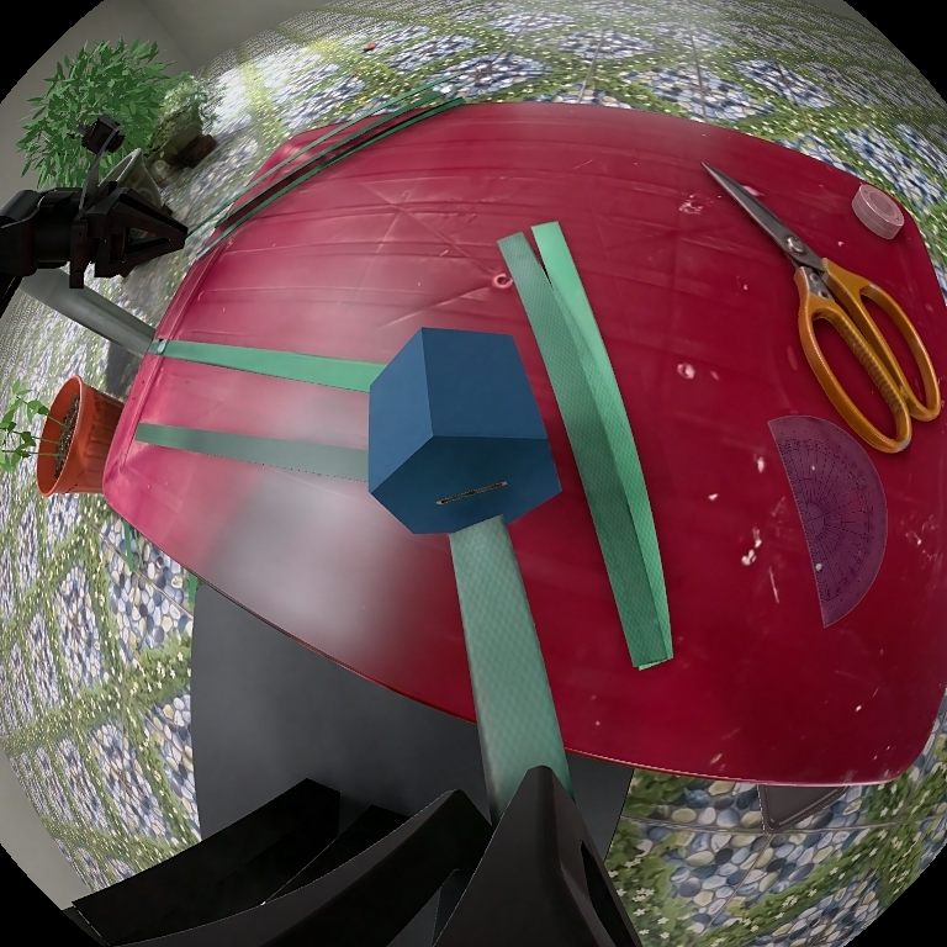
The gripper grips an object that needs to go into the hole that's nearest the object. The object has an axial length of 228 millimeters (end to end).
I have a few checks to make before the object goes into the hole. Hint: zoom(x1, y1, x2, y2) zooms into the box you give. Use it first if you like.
zoom(320, 450, 620, 750)
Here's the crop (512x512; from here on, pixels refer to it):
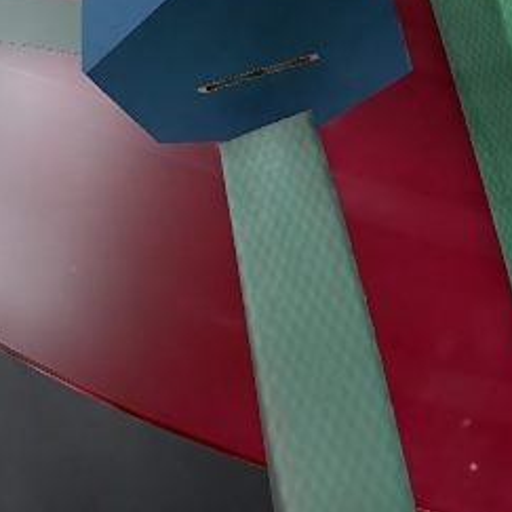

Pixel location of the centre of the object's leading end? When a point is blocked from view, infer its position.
[265, 125]

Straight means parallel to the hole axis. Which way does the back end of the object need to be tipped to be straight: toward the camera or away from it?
The back end needs to be tipped away from the camera.

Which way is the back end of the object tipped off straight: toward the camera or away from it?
The back end is tipped toward the camera.

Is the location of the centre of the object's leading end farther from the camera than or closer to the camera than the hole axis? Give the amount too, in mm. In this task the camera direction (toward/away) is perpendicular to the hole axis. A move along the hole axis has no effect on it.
6.7 mm farther

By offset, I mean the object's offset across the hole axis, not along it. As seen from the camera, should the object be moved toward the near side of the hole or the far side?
near

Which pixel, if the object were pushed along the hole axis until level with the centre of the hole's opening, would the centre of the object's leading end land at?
[260, 94]

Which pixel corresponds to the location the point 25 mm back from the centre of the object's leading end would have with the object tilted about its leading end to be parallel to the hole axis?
[290, 275]

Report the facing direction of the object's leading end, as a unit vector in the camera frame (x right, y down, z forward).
[-0.12, -0.65, 0.75]

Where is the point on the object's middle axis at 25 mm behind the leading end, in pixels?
[287, 258]

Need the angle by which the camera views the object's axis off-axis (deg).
48.2

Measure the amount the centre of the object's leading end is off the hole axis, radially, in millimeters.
6.7
